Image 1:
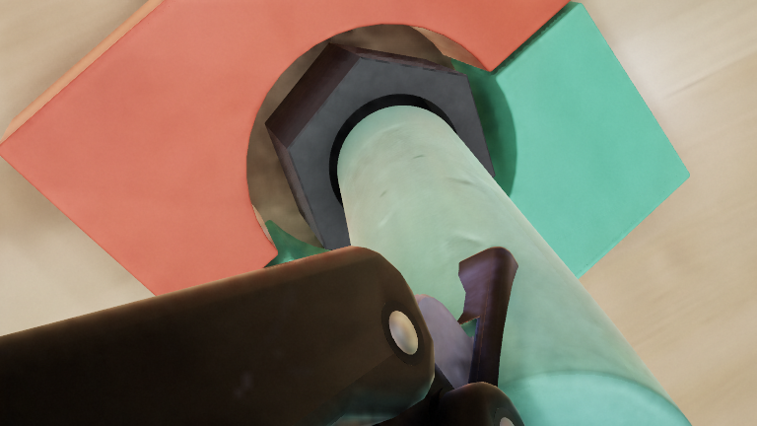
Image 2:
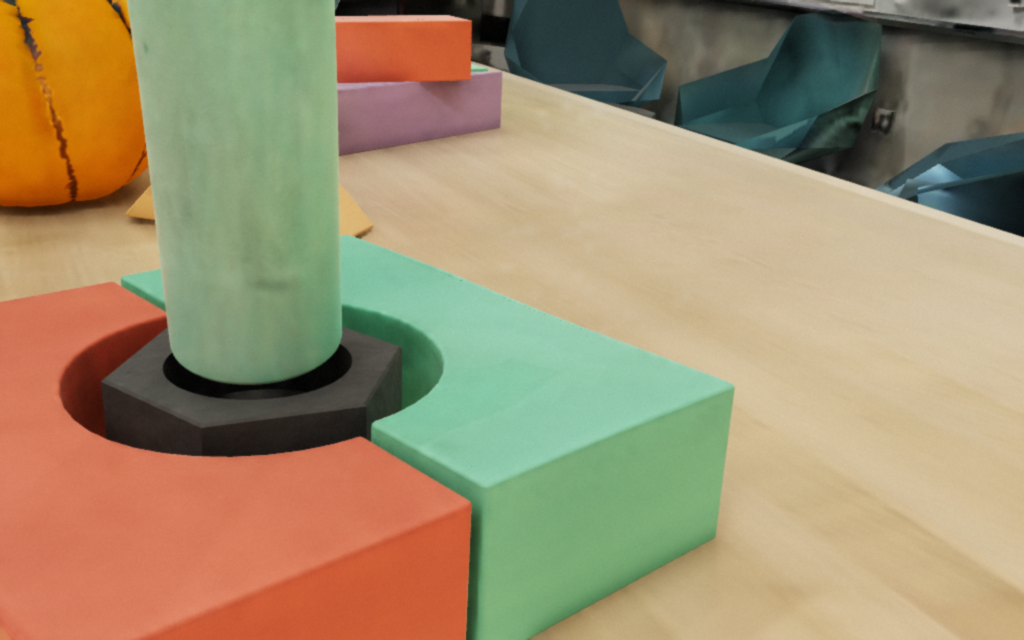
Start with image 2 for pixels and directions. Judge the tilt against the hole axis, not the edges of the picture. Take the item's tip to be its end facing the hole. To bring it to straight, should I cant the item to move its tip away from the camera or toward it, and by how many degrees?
Tip toward the camera, 12°

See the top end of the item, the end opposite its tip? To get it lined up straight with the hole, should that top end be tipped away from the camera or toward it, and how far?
Away from the camera, 12 degrees.

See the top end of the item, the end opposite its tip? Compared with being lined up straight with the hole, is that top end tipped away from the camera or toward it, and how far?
Toward the camera, 12 degrees.

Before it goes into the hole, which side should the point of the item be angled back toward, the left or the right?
It should be angled back toward the left.

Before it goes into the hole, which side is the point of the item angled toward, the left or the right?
It's angled toward the right.
